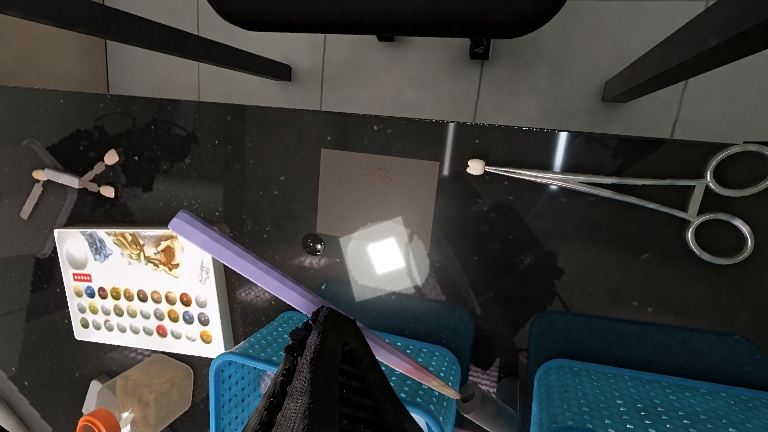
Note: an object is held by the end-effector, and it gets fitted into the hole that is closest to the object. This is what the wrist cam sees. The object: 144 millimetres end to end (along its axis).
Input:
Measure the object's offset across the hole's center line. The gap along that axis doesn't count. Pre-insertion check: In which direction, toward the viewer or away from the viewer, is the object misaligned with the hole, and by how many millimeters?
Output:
Away from the viewer, 3.5 mm

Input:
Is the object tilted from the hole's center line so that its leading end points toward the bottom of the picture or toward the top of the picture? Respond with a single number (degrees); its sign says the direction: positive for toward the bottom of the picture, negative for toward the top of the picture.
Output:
-1

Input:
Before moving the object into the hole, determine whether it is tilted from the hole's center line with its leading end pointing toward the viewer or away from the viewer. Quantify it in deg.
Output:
0 degrees
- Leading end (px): (459, 397)
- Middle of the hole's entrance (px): (468, 398)
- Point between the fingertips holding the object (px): (328, 319)
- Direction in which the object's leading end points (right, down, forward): [0.70, 0.58, 0.42]
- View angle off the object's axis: 43 degrees
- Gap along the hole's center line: 1.6 mm
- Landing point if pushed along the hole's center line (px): (461, 399)
